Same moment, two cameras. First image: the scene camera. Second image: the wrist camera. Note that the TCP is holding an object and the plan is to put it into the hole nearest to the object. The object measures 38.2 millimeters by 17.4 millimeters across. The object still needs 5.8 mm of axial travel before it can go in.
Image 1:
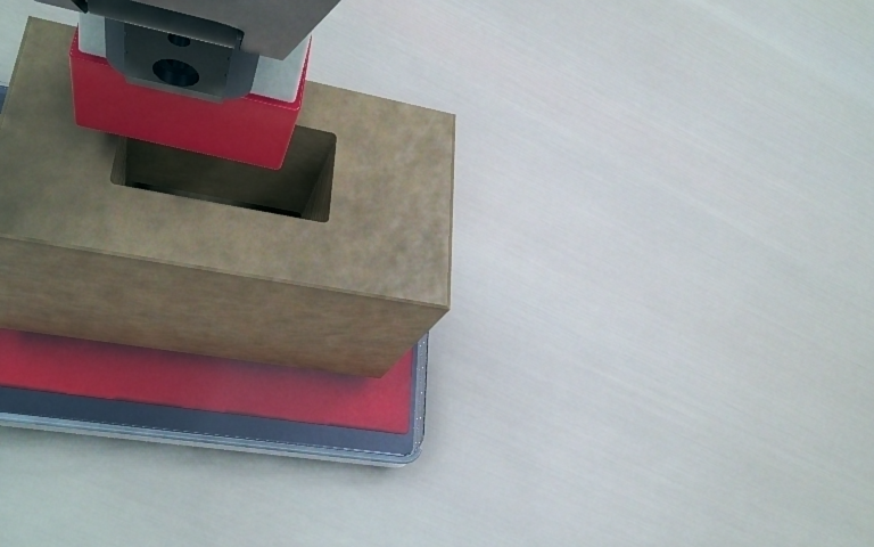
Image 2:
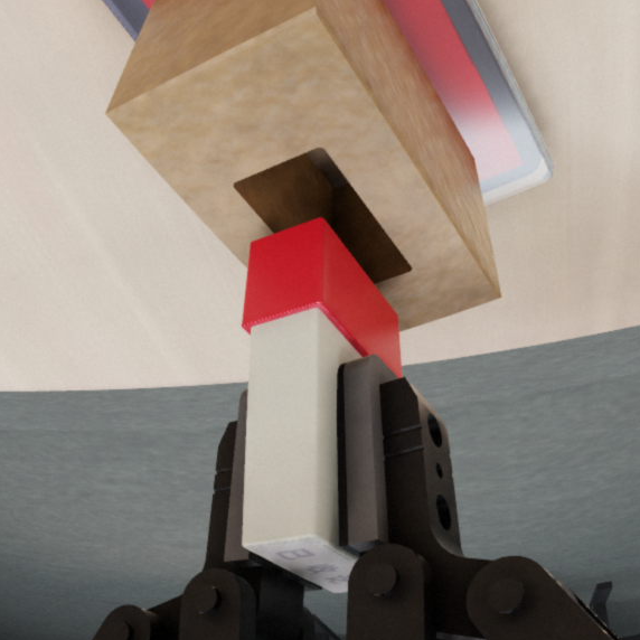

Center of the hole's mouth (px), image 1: (229,157)
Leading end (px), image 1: (188,110)
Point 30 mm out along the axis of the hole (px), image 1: (251,70)
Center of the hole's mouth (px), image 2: (327,230)
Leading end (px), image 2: (328,281)
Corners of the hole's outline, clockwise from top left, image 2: (231,184), (321,145), (413,270), (331,298)
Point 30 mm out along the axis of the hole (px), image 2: (324,344)
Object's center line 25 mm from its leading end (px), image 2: (327,377)
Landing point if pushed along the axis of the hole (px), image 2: (328,262)
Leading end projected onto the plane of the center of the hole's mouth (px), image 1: (186,126)

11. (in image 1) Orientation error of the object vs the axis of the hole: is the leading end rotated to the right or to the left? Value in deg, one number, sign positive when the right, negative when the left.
+1

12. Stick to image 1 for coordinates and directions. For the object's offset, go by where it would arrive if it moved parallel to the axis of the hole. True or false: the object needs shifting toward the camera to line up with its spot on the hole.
True

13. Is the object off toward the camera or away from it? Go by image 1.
away

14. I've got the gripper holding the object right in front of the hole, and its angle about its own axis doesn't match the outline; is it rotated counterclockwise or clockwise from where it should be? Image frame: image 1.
It's rotated 2° clockwise from where it should be.

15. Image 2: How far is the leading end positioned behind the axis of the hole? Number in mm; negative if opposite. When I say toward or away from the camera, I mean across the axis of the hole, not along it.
+10

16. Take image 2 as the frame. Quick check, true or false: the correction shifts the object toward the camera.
True

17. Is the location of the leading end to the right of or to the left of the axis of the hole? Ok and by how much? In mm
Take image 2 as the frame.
0 mm

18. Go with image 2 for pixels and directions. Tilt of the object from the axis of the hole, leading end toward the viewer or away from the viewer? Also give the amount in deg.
0°
